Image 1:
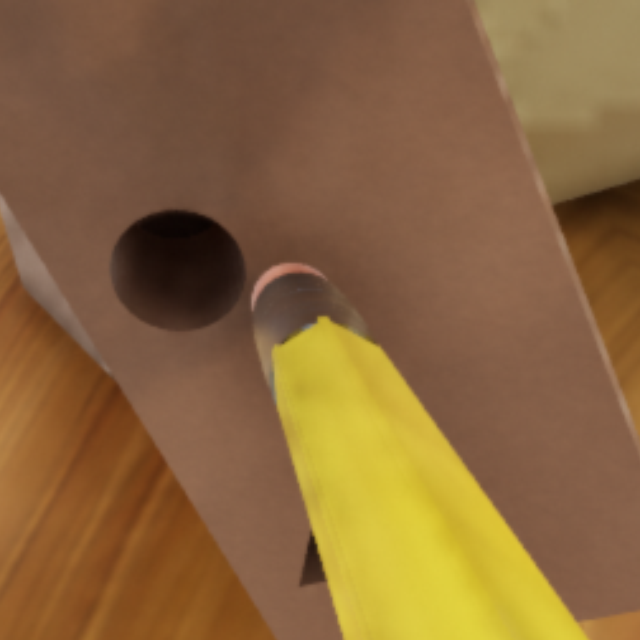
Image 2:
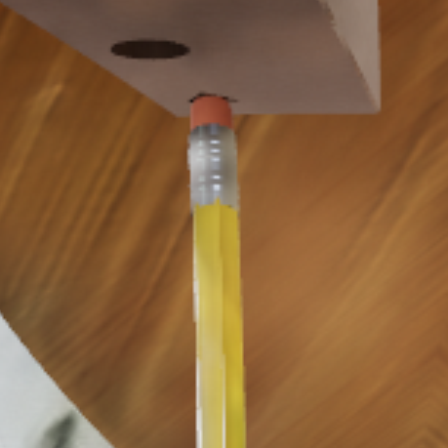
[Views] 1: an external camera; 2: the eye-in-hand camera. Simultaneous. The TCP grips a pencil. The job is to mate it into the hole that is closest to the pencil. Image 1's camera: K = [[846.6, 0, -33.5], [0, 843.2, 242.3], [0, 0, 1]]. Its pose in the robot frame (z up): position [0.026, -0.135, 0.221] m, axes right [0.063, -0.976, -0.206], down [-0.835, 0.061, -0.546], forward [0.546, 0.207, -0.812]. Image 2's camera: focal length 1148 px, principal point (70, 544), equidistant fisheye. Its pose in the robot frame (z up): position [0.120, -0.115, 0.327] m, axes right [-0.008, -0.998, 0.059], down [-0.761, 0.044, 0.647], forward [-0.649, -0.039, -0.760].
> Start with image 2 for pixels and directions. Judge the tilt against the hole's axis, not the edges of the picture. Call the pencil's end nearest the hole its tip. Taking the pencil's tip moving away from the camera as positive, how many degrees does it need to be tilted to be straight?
-16°
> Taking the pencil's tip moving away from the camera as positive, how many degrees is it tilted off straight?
16°
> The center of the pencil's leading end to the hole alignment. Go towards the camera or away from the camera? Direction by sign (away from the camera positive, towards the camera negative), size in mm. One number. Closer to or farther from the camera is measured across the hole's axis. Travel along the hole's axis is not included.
1
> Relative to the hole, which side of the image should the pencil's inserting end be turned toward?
Right
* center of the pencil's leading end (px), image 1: (292, 301)
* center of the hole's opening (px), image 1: (176, 272)
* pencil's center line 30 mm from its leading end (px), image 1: (365, 456)
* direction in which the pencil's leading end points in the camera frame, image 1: [0.24, -0.19, 0.95]
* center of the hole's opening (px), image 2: (150, 50)
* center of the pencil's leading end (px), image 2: (210, 103)
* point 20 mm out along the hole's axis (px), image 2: (149, 172)
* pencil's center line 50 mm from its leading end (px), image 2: (219, 412)
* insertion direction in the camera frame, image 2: [0.01, -0.98, -0.19]
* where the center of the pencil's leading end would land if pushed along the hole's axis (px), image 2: (210, 49)
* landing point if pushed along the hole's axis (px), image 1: (279, 252)
